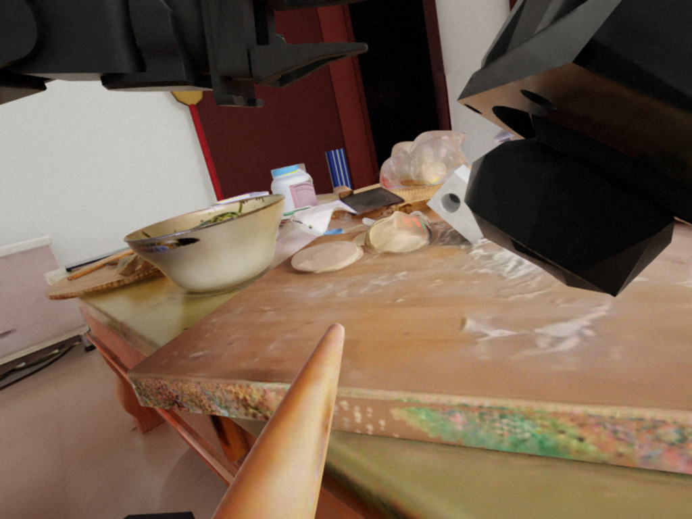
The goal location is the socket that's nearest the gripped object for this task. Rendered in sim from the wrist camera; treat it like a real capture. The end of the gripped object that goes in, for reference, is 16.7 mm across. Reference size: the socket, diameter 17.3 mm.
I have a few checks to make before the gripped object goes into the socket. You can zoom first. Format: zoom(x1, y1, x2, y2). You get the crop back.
zoom(220, 140, 550, 470)
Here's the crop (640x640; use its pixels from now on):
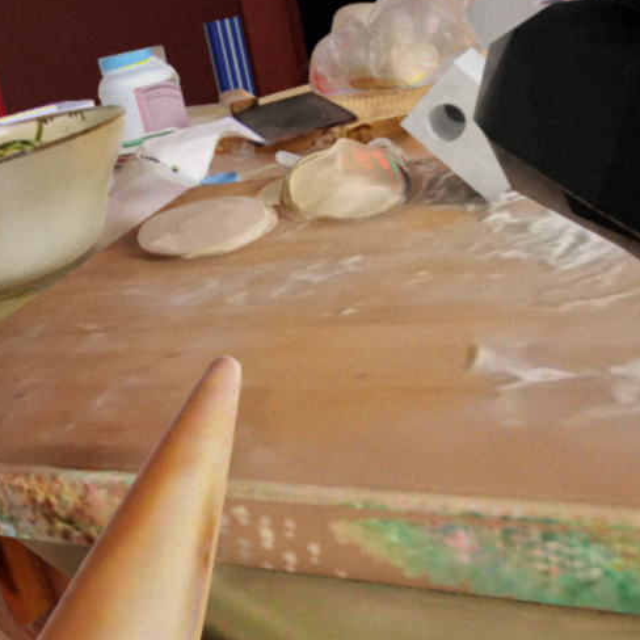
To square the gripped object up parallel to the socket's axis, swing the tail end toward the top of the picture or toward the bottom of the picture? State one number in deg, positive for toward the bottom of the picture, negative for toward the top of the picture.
-9
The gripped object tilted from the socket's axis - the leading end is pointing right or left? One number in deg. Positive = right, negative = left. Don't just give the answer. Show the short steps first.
Leading end at (228, 361)
50 mm back along its center line: (137, 604)
If it were straight, that would be at (63, 542)
The difference has a component of 67.3 px right
At about 6.45 px/mm, that's 67.3 / 6.45 = 10.4 mm
Its tail end leans asin(10.4 / 50) = 12° that way, so its leading end points left
Answer: -12
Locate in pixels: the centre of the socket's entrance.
(445, 123)
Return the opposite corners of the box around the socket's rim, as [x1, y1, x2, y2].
[426, 103, 465, 141]
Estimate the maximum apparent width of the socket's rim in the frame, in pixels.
39 px
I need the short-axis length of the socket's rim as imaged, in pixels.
38 px
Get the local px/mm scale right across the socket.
2.3
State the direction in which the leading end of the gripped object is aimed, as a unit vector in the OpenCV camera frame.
[0.24, -0.52, 0.82]
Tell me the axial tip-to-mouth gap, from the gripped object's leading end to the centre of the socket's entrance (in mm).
213.3 mm
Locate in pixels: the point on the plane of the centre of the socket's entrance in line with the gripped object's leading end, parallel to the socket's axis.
(446, 123)
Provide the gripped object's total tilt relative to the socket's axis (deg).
15 deg
